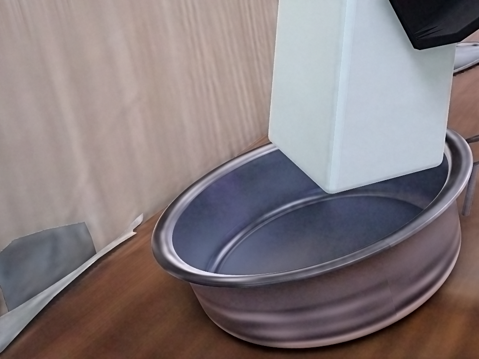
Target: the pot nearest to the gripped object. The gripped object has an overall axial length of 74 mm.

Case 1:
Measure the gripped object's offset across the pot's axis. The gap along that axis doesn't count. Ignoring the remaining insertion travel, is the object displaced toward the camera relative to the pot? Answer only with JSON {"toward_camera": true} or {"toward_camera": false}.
{"toward_camera": true}
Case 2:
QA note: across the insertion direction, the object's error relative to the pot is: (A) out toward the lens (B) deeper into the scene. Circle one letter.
A
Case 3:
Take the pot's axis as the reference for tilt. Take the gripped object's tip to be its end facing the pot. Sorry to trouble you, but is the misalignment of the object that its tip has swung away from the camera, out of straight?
Yes
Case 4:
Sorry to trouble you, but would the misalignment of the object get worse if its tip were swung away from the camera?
Yes
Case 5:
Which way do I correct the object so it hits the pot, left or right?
left
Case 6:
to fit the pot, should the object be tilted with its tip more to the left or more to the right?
right
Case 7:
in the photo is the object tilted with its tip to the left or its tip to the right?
left
